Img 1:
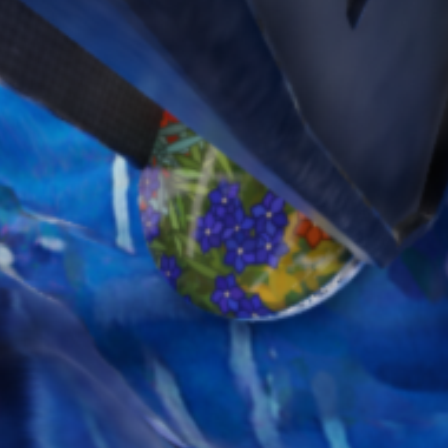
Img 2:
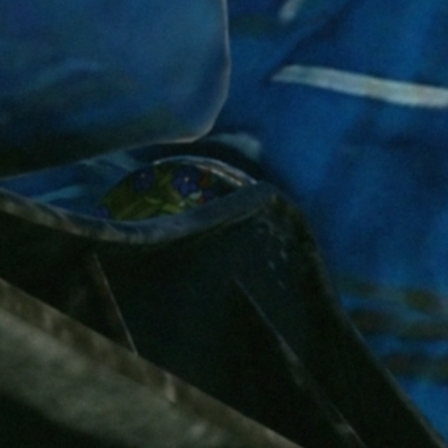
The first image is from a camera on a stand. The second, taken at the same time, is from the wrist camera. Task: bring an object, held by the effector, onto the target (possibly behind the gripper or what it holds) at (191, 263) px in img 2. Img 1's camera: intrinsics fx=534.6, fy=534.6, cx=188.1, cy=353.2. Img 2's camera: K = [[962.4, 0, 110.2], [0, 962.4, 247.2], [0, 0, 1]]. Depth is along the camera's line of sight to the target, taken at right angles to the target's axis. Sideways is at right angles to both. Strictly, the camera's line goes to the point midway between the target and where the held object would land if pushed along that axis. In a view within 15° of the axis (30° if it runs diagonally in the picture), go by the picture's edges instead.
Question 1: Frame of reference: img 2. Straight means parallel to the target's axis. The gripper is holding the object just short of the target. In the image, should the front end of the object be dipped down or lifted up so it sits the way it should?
up
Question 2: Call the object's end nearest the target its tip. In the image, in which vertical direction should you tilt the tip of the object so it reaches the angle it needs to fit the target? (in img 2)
Up
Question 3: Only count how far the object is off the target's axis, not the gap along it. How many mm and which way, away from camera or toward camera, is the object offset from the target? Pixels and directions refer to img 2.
0.7 mm away from the camera.
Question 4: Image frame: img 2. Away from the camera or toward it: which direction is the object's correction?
Toward the camera.
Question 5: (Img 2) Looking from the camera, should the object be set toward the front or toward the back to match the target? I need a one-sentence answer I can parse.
It should be set toward the front.
